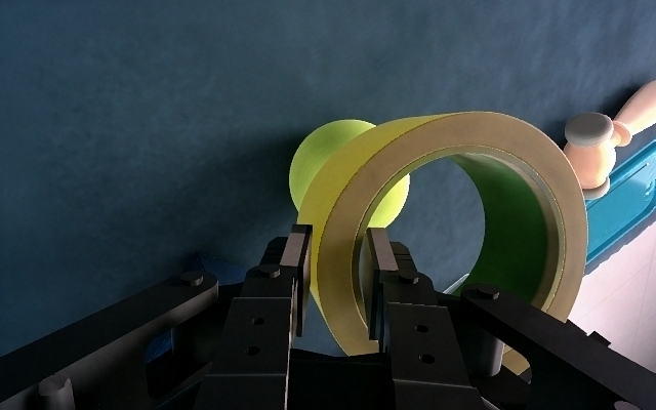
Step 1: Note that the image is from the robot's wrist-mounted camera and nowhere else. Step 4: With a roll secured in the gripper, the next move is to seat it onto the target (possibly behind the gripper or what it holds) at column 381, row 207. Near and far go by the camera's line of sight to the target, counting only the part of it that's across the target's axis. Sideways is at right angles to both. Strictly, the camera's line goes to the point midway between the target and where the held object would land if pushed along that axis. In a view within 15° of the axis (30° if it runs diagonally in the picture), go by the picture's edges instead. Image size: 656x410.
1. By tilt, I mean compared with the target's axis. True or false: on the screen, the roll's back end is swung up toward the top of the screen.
True
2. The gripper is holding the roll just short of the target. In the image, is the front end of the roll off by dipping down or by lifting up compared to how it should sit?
down
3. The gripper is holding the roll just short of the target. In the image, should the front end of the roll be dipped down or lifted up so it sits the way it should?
up
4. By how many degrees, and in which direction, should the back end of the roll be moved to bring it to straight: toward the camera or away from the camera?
26°, away from the camera
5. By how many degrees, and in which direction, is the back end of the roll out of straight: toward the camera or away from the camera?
26°, toward the camera
